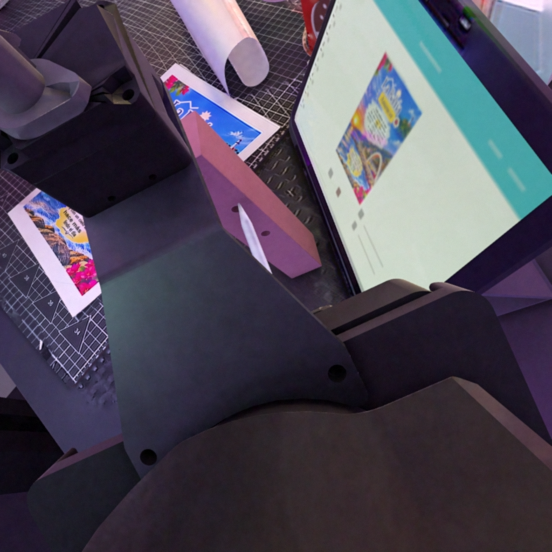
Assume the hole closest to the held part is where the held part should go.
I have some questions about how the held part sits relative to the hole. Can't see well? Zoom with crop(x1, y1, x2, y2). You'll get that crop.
crop(180, 160, 280, 260)
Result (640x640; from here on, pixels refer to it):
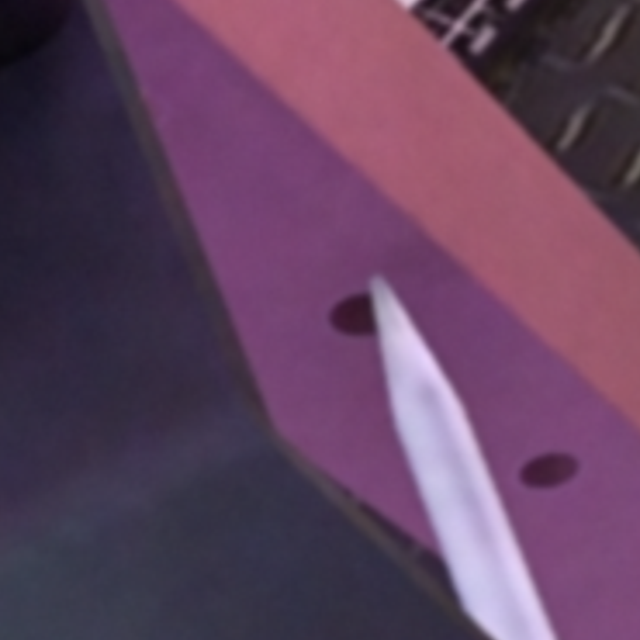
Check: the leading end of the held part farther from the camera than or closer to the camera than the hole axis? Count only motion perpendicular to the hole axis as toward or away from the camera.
Closer
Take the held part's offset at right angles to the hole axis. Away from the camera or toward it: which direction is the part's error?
Toward the camera.
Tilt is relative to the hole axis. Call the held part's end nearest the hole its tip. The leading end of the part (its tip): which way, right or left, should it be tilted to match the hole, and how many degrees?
Right, 8°
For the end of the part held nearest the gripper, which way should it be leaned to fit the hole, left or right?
left
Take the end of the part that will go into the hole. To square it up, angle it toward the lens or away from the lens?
Toward the lens
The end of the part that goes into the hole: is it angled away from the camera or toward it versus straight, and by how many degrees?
Away from the camera, 8°
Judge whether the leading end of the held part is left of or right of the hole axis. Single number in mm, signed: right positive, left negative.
1.8
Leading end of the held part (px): [376, 278]
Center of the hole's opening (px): [363, 314]
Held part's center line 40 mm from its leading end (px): [494, 582]
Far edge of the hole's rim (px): [367, 336]
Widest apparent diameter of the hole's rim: 71 px
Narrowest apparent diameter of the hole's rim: 43 px
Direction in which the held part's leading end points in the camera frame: [-0.31, -0.77, 0.56]
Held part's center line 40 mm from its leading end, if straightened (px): [442, 631]
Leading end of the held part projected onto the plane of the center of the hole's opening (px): [371, 253]
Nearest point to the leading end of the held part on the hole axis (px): [368, 339]
